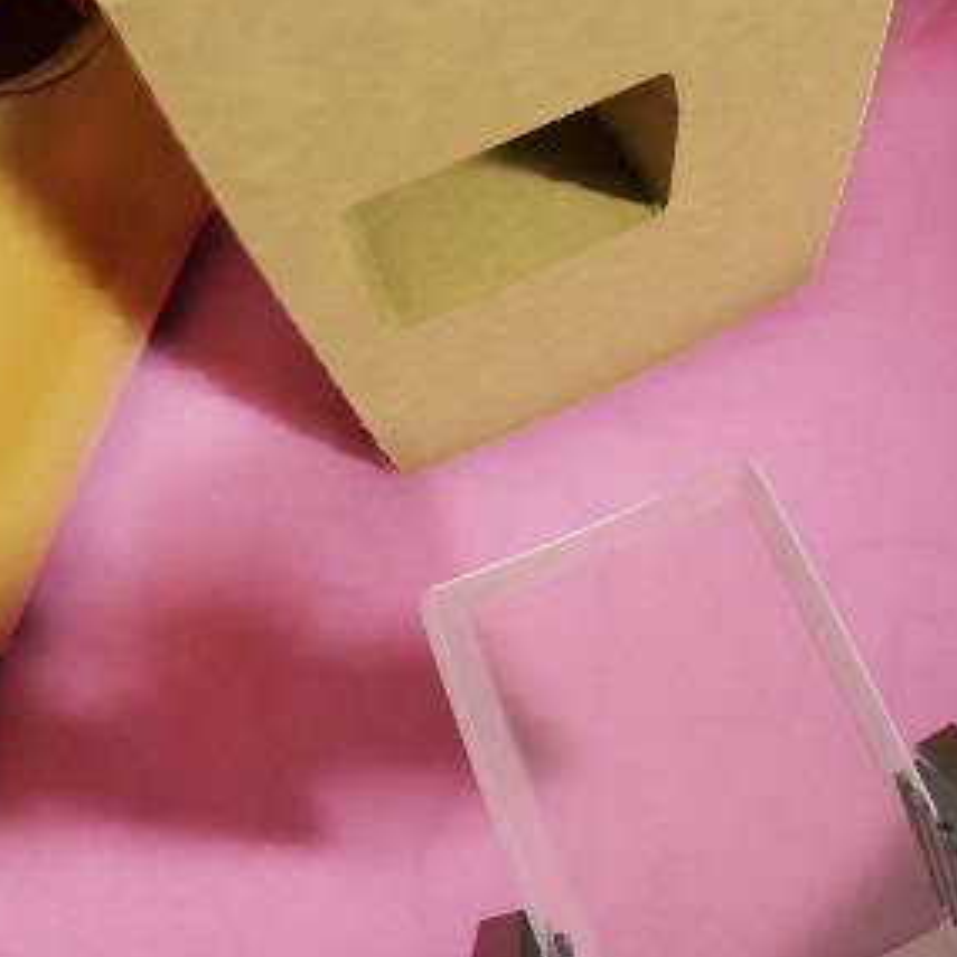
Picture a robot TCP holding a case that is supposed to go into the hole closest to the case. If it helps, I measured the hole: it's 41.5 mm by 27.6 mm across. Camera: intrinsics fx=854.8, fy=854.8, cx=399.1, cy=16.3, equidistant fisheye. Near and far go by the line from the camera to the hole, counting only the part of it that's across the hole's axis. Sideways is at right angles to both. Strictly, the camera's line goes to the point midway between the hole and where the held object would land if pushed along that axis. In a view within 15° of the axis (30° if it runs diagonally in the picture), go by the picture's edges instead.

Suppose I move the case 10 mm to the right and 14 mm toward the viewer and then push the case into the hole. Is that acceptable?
Not yet. Tilt the case's tail end 3° to the right, pivoting on its leading end. Twist it 6° clockwise, as seen from its tail end. Then make that move, and push it straight in.

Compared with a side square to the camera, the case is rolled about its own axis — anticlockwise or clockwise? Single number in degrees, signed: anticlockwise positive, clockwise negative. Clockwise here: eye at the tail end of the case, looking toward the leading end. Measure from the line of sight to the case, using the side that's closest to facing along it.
+2

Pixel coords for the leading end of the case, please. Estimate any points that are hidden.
[592, 538]

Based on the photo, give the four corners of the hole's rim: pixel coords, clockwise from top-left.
[320, 217], [680, 63], [673, 209], [381, 338]

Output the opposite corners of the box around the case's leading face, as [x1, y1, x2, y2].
[404, 436, 750, 608]

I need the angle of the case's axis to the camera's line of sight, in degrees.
78°

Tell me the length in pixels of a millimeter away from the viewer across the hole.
4.7

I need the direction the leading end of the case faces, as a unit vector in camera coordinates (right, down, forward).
[-0.27, -0.60, 0.75]

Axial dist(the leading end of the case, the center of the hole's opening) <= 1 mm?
no

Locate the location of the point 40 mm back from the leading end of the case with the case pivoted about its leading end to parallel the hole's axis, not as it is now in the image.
[752, 848]

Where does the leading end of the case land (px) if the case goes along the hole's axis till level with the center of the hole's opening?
[477, 304]
